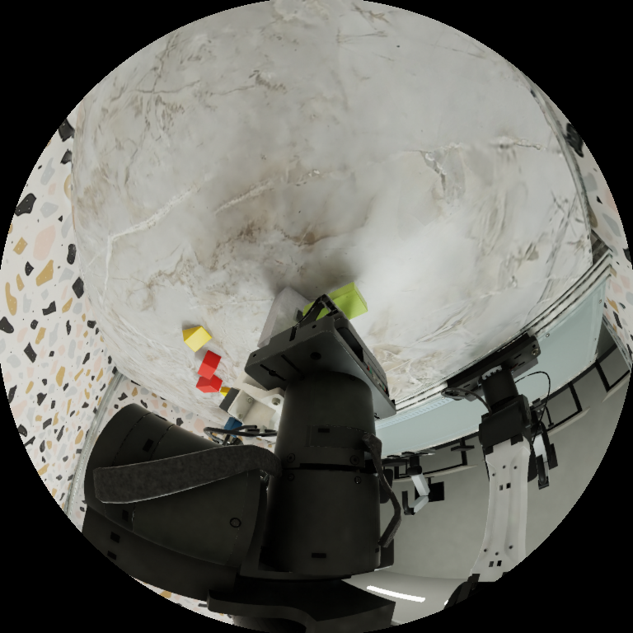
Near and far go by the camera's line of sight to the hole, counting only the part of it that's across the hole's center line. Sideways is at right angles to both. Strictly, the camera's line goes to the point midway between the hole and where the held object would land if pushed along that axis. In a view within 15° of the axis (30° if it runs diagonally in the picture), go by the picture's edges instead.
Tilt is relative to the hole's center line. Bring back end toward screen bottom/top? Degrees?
Toward screen top, 10.0°

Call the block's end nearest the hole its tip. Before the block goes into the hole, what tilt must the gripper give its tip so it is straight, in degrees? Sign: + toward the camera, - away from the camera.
-10.8°

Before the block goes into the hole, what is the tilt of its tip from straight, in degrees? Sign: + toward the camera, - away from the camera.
+10.8°

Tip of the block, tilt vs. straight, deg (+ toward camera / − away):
10.8°
